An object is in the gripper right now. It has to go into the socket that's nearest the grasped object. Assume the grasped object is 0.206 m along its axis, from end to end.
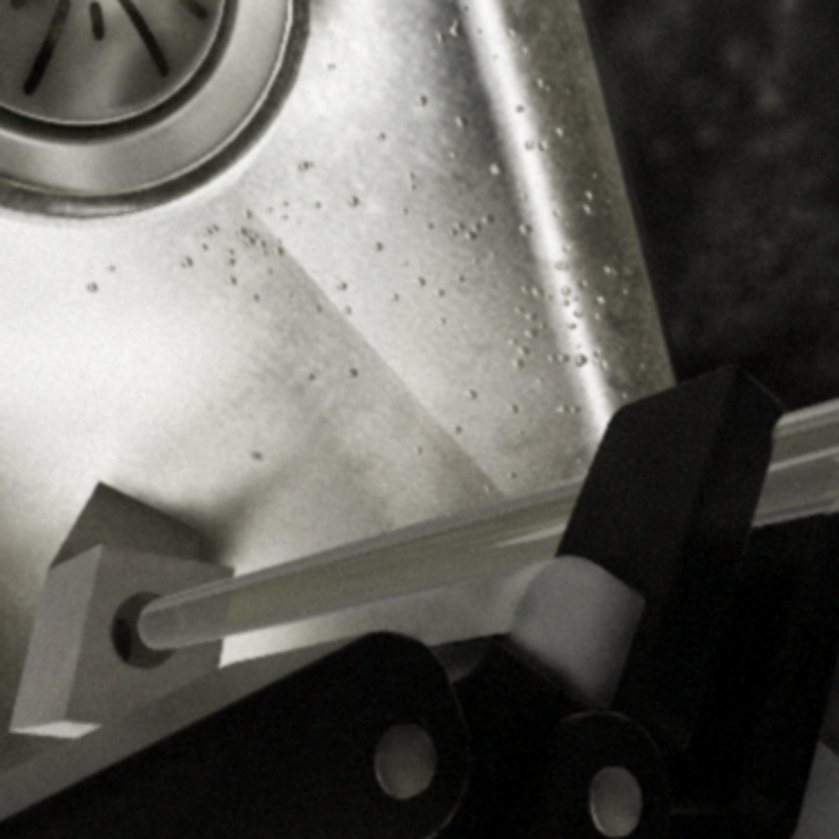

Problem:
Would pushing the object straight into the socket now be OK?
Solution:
Yes. It's lined up and straight, so slide it straight in.
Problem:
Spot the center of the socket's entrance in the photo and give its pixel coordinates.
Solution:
(146, 629)
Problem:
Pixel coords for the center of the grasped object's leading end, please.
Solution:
(160, 624)
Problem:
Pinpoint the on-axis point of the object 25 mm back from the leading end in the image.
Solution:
(204, 613)
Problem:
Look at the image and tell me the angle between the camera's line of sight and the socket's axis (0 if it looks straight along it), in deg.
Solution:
20
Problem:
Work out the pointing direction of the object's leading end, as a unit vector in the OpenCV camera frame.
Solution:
[-0.56, 0.37, 0.74]
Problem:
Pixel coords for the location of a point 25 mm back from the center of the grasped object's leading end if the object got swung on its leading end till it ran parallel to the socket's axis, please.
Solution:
(204, 610)
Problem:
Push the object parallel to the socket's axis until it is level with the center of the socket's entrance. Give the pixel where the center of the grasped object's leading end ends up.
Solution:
(154, 626)
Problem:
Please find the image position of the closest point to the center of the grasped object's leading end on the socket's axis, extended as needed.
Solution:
(152, 627)
